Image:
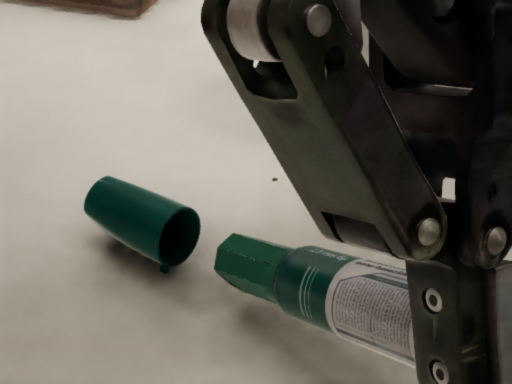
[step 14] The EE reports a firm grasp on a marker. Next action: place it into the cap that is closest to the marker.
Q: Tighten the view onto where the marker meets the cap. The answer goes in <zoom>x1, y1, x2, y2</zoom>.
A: <zoom>160, 70, 470, 380</zoom>
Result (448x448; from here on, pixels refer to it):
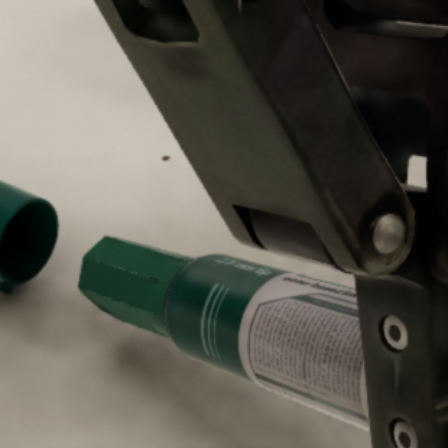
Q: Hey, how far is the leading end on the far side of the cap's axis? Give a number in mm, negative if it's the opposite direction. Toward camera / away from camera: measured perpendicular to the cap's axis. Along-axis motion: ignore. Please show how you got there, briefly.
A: Leading end at (110, 274), cap at (27, 241)
Gap along the axis ≈ 20.1 mm
Pushed straight in, it lands at (36, 238)
Its miss has a component of 6.5 px further from the camera
Scale that way ≈ 3.06 px/mm
Offset = 6.5 / 3.06 = 2.1 mm
Answer: 2.1
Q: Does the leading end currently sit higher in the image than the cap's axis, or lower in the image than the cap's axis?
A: higher
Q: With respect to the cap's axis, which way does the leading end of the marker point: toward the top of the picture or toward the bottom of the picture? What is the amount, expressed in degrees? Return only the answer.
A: 4° down
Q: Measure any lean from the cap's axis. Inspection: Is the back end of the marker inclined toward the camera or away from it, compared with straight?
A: The back end is inclined 18° toward the camera.
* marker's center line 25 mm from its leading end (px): (190, 300)
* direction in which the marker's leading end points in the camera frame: [-0.59, -0.15, 0.79]
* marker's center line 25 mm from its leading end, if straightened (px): (211, 322)
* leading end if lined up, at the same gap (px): (102, 278)
